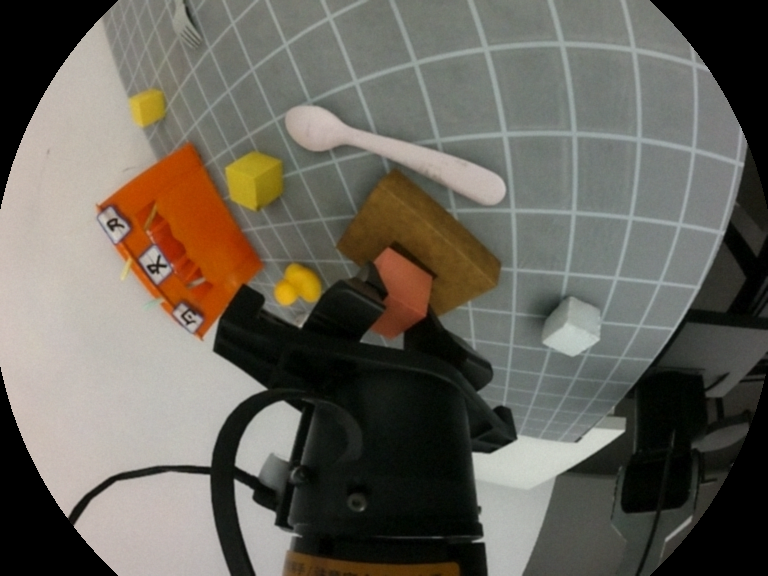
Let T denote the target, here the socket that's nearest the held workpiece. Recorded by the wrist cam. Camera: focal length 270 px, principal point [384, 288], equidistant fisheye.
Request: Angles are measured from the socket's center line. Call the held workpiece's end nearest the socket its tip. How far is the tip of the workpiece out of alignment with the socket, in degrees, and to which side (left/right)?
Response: 12 degrees, left
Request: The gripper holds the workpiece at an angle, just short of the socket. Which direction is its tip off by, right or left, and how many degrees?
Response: Left, 12 degrees
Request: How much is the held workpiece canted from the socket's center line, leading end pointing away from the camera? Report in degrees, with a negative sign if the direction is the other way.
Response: 8
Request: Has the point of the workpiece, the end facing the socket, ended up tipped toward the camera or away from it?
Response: Away from it
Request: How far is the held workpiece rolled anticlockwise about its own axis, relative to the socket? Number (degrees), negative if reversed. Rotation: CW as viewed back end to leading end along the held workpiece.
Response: -2
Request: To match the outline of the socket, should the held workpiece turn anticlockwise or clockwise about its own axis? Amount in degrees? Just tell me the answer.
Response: 2° anticlockwise
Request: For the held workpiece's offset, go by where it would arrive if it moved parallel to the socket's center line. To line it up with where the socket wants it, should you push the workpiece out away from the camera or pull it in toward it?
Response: Push out
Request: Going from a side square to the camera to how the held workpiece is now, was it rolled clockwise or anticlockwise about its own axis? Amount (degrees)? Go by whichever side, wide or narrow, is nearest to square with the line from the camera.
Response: 26° clockwise
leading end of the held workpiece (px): [394, 276]
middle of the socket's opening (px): [402, 270]
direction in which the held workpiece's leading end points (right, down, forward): [0.19, -0.71, 0.68]
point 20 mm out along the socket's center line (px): [391, 290]
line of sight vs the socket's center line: 49°
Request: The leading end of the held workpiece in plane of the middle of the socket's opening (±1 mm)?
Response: no
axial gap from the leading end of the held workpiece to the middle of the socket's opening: 12.7 mm
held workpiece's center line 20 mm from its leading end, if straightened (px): [382, 297]
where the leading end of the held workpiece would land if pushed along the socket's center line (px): [402, 264]
